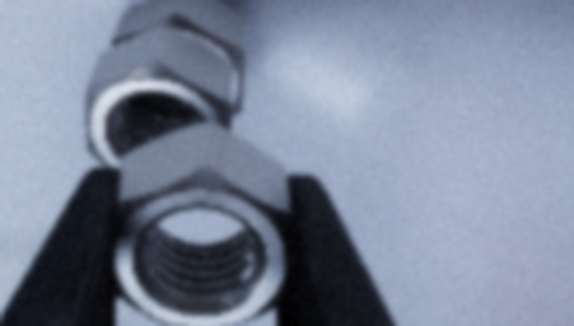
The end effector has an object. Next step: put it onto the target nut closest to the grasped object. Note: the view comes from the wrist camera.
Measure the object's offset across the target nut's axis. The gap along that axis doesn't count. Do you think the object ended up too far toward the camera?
Yes
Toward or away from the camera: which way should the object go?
Away from the camera
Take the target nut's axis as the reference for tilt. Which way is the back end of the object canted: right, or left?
It's canted right.
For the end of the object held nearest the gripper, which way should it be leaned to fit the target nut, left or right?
left
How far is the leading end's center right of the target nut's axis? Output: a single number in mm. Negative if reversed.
8.6
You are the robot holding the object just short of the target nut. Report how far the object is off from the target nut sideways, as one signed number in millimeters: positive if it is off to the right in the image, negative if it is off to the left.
+8.6 mm
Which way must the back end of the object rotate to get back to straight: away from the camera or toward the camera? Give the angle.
Away from the camera, 8°
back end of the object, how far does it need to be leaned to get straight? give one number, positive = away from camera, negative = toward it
+8°
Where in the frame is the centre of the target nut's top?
(155, 134)
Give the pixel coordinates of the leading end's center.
(201, 197)
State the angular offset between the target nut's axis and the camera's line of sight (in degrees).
43 deg
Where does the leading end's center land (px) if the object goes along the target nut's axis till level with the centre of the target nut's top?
(209, 137)
